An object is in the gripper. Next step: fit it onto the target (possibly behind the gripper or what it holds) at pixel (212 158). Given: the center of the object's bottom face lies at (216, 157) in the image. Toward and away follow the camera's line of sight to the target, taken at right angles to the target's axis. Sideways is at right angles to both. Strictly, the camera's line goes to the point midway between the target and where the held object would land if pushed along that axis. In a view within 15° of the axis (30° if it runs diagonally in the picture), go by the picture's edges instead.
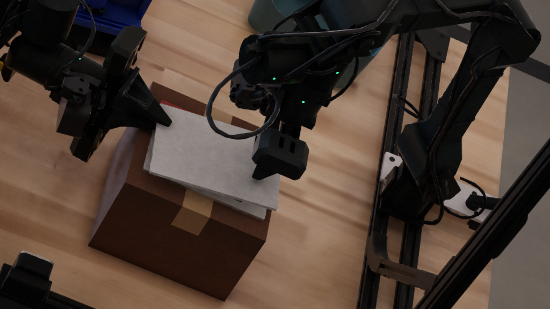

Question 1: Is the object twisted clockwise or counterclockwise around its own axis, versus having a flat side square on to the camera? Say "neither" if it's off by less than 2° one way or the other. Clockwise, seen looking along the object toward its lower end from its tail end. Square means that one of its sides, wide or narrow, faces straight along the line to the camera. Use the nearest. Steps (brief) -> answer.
Across its lower end, its midline runs from (154, 138) to (279, 176)
Square to the camera, that would run from (156, 129) to (276, 185)
So it's rolled about 13° counterclockwise
So: counterclockwise
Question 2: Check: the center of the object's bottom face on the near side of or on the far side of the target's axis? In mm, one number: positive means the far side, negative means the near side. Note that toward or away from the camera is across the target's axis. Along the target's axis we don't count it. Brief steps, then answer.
Lower end at (216, 157), target at (212, 158)
Gap along the axis ≈ 20.8 mm
Pushed straight on, it lands at (210, 168)
Its miss has a component of 9.5 px to the near side
Scale that way ≈ 0.56 px/mm
Offset = 9.5 / 0.56 = 17.0 mm
So: -17.0
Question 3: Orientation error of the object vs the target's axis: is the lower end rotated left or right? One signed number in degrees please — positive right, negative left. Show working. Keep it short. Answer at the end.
Lower end at (216, 157)
10 mm back along its center line: (219, 152)
If it were straight, that would be at (220, 152)
The difference has a component of 0.8 px left
At about 0.83 px/mm, that's 0.8 / 0.83 = 1.0 mm
Its tail end leans asin(1.0 / 10) = 6° that way, so its lower end points right
So: +6
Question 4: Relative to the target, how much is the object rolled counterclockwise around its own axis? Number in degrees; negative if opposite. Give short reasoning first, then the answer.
Across its lower end, its midline runs from (154, 138) to (279, 176)
Matched to the target, that would run from (154, 135) to (278, 179)
So it's rolled about 4° counterclockwise
So: +4
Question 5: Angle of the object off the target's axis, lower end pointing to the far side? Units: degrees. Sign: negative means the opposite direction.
-2
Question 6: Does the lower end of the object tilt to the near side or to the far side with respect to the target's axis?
near side
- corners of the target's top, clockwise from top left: (161, 98), (278, 149), (264, 220), (142, 168)
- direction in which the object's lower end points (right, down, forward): [-0.34, 0.69, 0.63]
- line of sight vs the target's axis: 48°
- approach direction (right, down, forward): [-0.41, 0.63, 0.66]
